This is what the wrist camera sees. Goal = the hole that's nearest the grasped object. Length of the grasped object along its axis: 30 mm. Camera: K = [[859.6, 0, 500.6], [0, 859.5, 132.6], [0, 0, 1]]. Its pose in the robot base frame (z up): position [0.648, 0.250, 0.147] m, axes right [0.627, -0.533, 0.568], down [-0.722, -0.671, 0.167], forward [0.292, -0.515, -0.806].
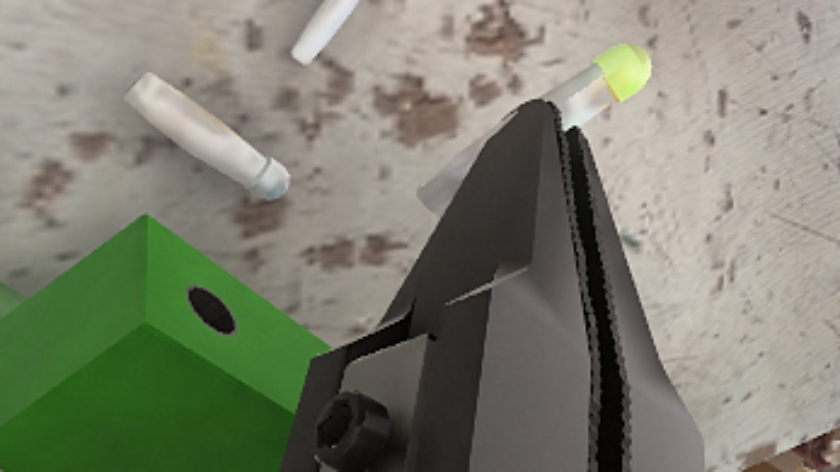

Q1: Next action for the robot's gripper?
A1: Shift the grasped object 4.4 mm up in the image and 2.6 mm closer to the camera. Then push it straight in.

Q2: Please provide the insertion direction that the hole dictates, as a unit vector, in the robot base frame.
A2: [-0.90, 0.00, -0.43]

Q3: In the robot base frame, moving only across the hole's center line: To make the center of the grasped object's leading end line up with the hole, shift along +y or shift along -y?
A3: +y

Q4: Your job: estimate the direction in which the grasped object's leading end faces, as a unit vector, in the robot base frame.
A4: [-0.89, 0.01, -0.45]

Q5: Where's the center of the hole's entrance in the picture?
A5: (212, 310)

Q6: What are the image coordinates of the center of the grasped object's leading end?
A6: (426, 204)

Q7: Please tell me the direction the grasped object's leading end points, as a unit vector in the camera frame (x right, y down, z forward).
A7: [-0.82, 0.57, 0.10]

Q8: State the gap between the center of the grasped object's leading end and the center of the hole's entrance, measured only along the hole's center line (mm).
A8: 26.6

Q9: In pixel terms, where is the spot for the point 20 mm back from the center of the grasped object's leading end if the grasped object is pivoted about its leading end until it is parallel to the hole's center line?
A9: (569, 102)

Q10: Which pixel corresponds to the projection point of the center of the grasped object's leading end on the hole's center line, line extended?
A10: (399, 175)
